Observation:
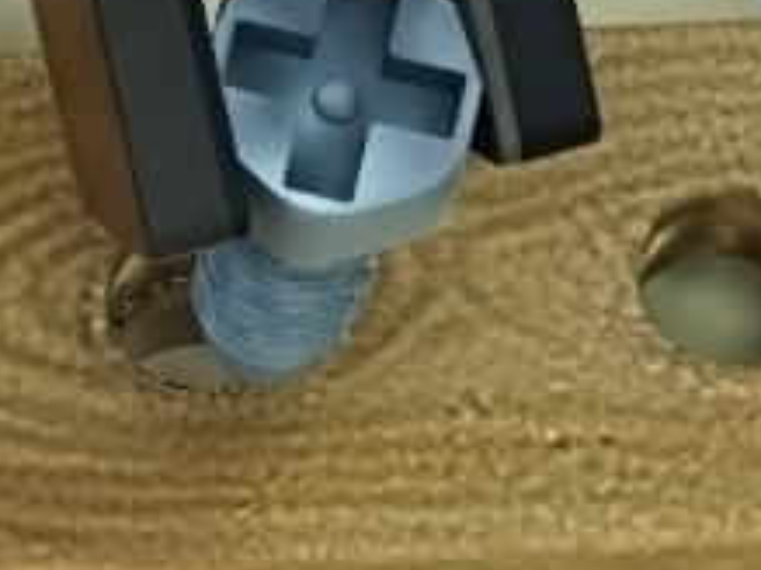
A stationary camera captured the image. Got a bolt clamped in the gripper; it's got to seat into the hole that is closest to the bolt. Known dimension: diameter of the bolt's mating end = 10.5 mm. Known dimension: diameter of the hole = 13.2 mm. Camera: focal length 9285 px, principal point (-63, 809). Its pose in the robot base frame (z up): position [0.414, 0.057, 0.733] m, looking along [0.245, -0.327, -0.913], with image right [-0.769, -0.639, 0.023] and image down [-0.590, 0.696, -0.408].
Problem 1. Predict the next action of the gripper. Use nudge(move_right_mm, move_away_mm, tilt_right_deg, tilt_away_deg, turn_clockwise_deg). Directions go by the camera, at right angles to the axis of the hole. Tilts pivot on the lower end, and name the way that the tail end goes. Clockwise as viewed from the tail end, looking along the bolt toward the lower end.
nudge(-4.4, 4.2, -3, 10, 0)

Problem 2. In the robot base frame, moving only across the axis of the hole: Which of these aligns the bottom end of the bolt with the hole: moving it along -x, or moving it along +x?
+x

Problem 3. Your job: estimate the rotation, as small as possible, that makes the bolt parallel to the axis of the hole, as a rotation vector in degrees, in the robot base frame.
[6, 8, 0]

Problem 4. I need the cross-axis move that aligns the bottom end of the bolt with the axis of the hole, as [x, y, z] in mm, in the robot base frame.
[6.0, -1.1, 0.0]

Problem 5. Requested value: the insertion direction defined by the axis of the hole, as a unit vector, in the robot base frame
[0.00, 0.00, -1.00]

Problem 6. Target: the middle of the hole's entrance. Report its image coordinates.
(202, 297)

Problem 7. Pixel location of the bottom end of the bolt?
(264, 329)

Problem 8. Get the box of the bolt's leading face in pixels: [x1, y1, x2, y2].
[202, 269, 326, 388]

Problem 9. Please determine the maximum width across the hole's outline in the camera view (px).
196 px

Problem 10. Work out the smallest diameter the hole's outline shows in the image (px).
171 px

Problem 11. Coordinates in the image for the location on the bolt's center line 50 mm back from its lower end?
(340, 90)

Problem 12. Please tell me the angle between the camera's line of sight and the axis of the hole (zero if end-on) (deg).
27 degrees

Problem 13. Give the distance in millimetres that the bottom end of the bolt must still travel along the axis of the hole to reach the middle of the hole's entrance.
4.6 mm

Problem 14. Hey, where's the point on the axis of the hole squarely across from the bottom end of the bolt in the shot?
(205, 266)

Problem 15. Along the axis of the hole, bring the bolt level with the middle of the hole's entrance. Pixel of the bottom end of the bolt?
(260, 360)
